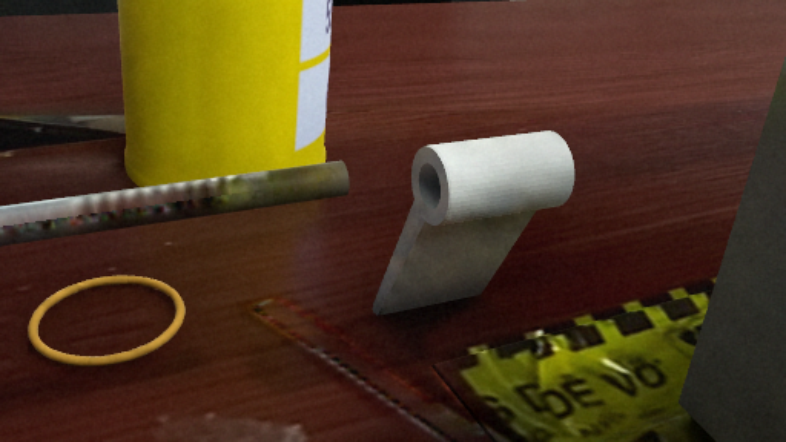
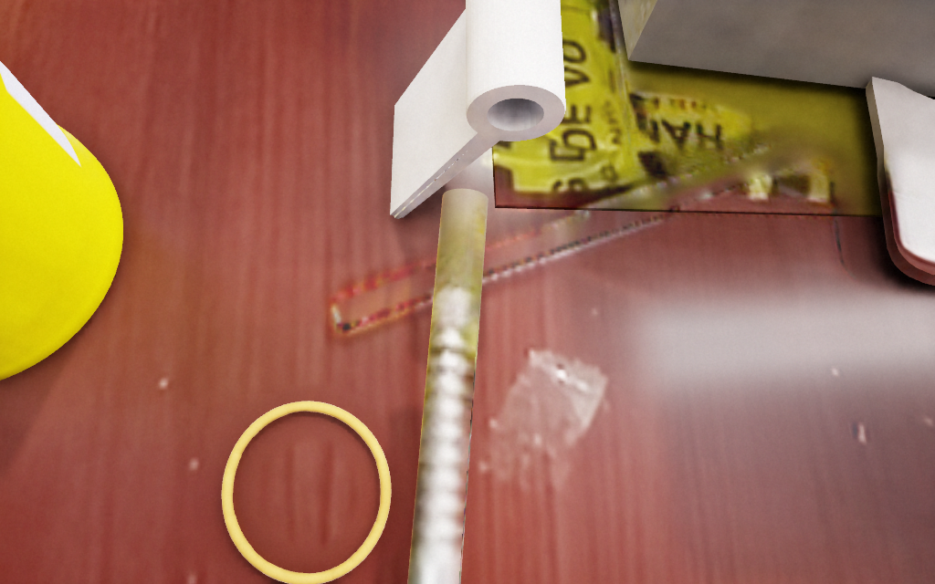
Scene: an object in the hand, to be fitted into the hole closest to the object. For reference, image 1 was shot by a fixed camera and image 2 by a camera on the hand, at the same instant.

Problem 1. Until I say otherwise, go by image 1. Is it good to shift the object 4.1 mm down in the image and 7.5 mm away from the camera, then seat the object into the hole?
Not yet. That move goes the wrong way. Tilt the object's rear end 5° toward the camera, pivoting on its leading end. Shift the object 4.1 mm down in the image and 7.5 mm toward the camera. Then guide it straight in.
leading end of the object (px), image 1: (343, 178)
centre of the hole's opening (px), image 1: (429, 186)
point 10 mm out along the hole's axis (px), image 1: (386, 192)
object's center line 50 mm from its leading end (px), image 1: (94, 214)
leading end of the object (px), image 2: (465, 198)
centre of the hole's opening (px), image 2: (515, 115)
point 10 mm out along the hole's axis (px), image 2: (516, 168)
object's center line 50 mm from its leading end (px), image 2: (440, 529)
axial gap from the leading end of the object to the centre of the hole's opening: 15.8 mm
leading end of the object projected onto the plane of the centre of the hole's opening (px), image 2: (465, 112)
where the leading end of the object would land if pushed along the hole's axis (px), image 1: (411, 169)
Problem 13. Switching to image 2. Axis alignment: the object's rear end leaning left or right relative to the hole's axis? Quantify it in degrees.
left, 4°
